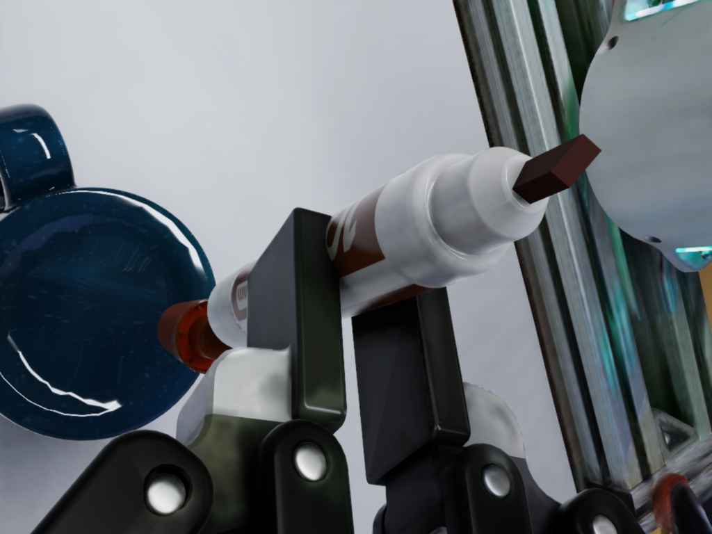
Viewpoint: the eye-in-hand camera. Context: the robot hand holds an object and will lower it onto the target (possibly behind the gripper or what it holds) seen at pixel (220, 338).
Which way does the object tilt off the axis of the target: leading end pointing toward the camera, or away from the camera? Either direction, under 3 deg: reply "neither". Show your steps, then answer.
Leading end at [244, 311]
50 mm back along its center line: [336, 269]
If it were straight, that would be at [354, 329]
The difference has a component of 26.5 px toward the camera
At about 4.84 px/mm, that's 26.5 / 4.84 = 5.5 mm
Its tail end leans asin(5.5 / 50) = 6° that way, so its leading end points away from the camera
Answer: Away
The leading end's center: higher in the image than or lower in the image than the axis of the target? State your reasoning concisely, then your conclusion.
Leading end at [244, 311], target at [220, 338]
Gap along the axis ≈ 10.8 mm
Pushed straight on, it lands at [226, 308]
Its miss has a component of 30.7 px up in the image
Scale that way ≈ 4.13 px/mm
Offset = 30.7 / 4.13 = 7.4 mm
Answer: Higher
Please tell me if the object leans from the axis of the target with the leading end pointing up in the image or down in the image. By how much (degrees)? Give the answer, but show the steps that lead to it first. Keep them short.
Leading end at [244, 311]
50 mm back along its center line: [336, 269]
If it were straight, that would be at [354, 329]
The difference has a component of 53.8 px up in the image
At about 5.59 px/mm, that's 53.8 / 5.59 = 9.6 mm
Its tail end leans asin(9.6 / 50) = 11° that way, so its leading end points down in the image
Answer: 11 deg down
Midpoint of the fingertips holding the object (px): [341, 258]
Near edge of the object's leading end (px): [206, 304]
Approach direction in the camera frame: [-0.51, -0.02, 0.86]
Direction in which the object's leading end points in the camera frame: [-0.45, 0.20, 0.87]
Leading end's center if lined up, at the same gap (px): [238, 343]
